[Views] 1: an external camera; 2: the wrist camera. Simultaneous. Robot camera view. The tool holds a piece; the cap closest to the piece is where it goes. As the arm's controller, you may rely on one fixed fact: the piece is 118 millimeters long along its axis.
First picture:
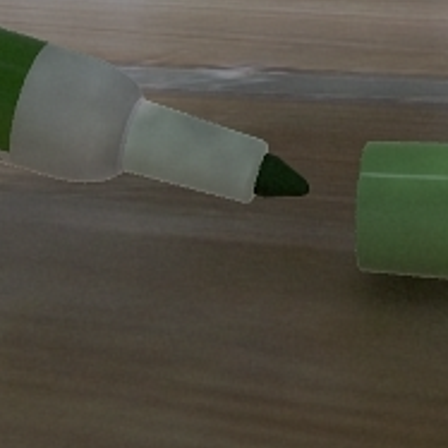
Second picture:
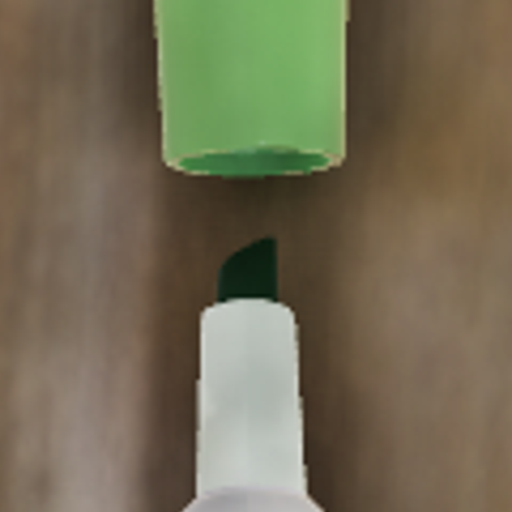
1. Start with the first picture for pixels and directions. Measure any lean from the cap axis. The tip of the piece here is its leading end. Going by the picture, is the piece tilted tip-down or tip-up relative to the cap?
tip-down
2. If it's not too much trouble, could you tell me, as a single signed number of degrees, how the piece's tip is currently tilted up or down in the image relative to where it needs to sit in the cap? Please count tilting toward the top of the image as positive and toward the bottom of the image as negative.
-14°
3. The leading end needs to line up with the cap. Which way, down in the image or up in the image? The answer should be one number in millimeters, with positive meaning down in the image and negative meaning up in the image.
+1.6
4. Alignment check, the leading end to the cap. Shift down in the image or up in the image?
down
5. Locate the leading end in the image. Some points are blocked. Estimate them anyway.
x=310, y=189
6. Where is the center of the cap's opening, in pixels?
x=364, y=206
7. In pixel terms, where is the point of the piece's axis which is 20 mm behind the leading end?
x=155, y=143
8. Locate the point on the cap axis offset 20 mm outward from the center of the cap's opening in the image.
x=202, y=197
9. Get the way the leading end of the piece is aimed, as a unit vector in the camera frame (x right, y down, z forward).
[0.94, 0.29, -0.17]
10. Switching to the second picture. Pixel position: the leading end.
x=256, y=238
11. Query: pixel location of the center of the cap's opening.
x=254, y=162
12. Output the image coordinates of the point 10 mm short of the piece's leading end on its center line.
x=258, y=350
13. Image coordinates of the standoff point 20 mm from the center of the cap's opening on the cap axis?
x=260, y=396
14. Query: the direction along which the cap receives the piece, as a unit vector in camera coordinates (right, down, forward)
[-0.02, -0.99, -0.15]
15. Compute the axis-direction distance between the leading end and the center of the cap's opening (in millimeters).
6.6
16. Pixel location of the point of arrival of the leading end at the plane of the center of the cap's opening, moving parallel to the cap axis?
x=254, y=159
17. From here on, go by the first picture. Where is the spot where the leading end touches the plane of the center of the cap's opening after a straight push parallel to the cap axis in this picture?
x=364, y=192
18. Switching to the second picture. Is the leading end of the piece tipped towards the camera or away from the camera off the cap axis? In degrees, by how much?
14° away
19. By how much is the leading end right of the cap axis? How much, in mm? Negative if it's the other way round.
0.0
